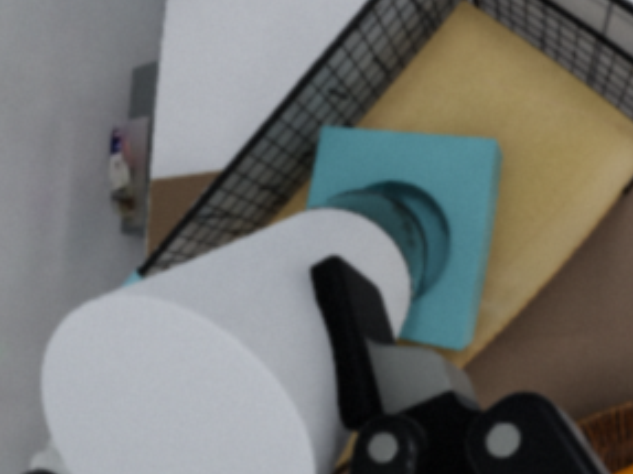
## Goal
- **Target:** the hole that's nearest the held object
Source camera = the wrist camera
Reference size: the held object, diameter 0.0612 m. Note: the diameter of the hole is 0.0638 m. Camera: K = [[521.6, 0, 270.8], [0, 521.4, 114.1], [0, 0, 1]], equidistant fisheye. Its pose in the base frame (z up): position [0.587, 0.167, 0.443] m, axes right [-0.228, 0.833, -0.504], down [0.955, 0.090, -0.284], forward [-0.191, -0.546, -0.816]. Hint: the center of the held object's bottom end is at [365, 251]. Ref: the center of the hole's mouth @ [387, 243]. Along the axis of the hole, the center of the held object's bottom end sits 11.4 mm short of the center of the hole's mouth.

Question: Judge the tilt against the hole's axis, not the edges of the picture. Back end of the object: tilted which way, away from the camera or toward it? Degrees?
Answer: Toward the camera, 11°
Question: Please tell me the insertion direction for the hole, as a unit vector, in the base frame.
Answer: [0.00, 0.00, -1.00]
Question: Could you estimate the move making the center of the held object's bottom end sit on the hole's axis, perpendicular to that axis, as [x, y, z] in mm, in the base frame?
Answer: [-5.8, 6.7, 0.0]
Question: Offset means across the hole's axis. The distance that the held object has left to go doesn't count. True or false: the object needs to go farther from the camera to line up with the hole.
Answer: False
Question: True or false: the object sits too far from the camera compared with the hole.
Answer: True
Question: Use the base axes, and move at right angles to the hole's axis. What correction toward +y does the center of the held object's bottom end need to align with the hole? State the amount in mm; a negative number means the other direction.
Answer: 7
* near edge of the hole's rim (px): [449, 252]
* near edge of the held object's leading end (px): [427, 258]
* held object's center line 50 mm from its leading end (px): [340, 276]
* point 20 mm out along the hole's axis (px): [374, 240]
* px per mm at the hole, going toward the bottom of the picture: 2.0
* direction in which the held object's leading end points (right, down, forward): [0.36, 0.05, 0.93]
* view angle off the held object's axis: 16°
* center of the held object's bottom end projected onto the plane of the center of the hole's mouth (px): [372, 252]
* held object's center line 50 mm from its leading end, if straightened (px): [321, 244]
